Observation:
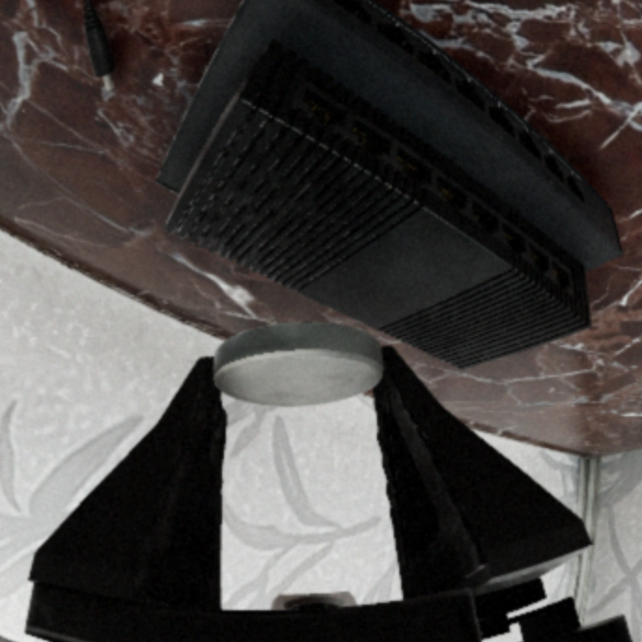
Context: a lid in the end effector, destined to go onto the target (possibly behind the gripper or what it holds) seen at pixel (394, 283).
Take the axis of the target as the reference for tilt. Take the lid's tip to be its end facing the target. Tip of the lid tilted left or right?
Left

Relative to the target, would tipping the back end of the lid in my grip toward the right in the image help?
No

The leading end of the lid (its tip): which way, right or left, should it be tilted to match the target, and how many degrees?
Right, 15.7°

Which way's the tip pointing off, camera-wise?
Away from the camera.

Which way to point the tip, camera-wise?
Toward the camera.

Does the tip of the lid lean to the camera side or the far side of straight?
It leans to the far side, by 1.6°.

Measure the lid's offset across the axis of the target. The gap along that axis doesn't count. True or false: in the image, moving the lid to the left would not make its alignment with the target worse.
False

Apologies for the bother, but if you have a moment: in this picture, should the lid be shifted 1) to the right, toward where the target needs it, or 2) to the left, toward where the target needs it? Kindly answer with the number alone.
1
